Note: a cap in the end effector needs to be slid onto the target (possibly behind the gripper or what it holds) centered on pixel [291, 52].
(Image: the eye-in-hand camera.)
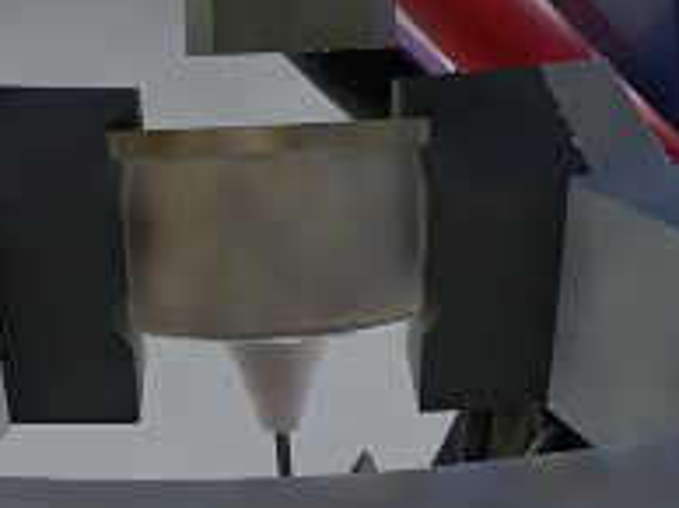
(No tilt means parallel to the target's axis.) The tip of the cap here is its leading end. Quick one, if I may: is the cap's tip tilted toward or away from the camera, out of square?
Away

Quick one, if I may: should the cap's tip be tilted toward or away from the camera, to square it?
Toward

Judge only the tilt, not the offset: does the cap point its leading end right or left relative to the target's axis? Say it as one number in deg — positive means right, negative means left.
0
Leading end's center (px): x=267, y=128
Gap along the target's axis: 4.8 mm
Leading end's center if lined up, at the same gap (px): x=294, y=123
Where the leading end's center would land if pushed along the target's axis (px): x=264, y=53
